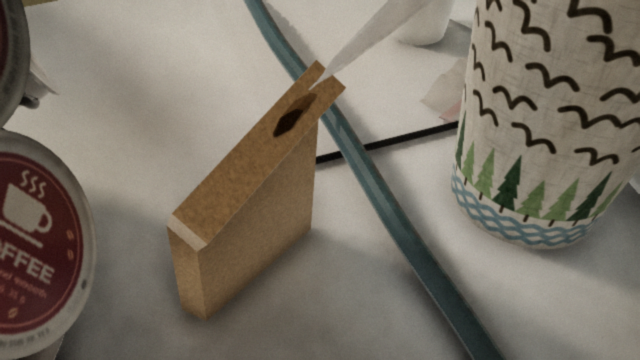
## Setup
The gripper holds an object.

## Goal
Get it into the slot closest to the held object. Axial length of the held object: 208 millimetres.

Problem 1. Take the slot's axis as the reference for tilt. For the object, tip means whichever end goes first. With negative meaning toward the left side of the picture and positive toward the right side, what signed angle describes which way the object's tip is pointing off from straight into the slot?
-3°
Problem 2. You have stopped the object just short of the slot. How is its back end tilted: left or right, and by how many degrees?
Right, 3°
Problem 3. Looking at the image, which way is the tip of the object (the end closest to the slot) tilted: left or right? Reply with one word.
left
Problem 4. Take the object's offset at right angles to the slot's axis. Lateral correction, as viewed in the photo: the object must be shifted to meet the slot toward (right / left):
Left
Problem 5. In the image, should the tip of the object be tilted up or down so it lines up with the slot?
down
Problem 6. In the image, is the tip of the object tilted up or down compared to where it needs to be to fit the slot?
up
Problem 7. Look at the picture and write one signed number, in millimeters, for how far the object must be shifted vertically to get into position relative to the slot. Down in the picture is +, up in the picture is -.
+3 mm
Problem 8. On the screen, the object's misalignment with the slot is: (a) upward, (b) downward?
(a) upward
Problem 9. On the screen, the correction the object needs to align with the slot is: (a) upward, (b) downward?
(b) downward
